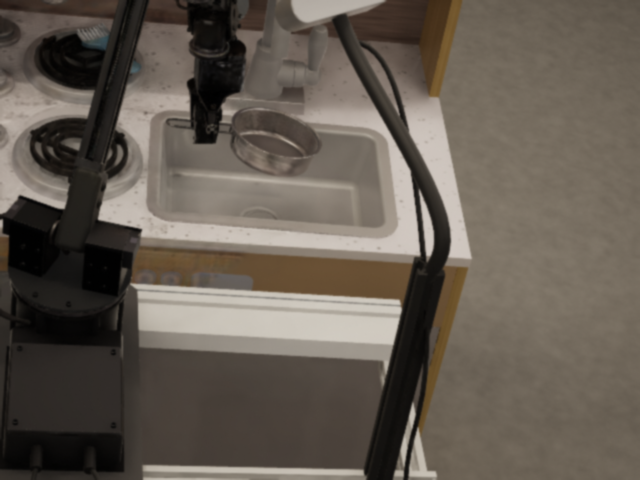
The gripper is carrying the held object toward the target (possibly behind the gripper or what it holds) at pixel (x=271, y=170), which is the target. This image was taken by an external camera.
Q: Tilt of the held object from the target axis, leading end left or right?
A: left
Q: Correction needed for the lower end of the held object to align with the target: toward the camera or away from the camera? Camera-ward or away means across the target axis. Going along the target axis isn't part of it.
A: away
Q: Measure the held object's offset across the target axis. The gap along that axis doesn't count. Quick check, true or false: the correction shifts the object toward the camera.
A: False
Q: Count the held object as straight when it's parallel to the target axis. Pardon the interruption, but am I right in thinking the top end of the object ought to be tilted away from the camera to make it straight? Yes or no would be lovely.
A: No
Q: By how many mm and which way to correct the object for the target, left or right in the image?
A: 5.5 mm right
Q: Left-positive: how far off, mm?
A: 5.5 mm
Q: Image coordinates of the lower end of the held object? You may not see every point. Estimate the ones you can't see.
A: (269, 155)
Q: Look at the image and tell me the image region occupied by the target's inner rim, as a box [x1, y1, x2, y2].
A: [158, 115, 387, 228]
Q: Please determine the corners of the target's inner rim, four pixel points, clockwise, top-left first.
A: (162, 115), (375, 134), (387, 228), (158, 210)
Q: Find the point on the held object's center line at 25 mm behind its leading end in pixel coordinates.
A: (275, 135)
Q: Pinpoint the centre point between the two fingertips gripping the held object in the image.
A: (202, 136)
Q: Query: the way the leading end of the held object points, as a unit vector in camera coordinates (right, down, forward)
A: [-0.29, 0.81, 0.51]
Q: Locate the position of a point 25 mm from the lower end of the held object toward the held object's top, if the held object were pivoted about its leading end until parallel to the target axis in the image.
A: (272, 136)
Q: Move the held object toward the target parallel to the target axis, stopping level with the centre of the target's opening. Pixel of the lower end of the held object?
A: (266, 174)
